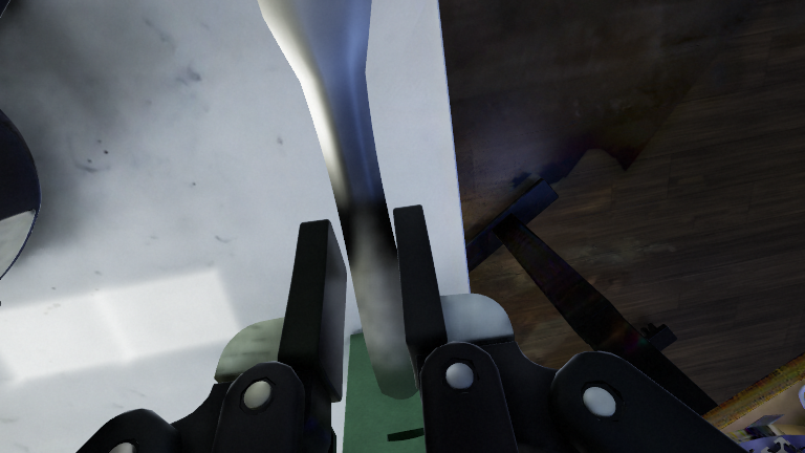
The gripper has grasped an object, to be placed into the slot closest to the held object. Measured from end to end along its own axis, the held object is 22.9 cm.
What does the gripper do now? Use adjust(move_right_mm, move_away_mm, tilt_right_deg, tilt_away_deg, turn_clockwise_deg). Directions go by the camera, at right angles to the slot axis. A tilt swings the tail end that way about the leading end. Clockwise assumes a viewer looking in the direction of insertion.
adjust(-1.5, 4.6, 1, 15, 0)
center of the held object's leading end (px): (404, 396)
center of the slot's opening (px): (408, 434)
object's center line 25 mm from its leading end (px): (395, 358)
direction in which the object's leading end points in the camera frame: [0.12, 0.79, 0.60]
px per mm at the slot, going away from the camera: 2.1
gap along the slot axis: 2.61 cm
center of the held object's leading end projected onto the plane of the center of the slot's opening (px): (413, 443)
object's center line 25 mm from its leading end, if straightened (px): (393, 344)
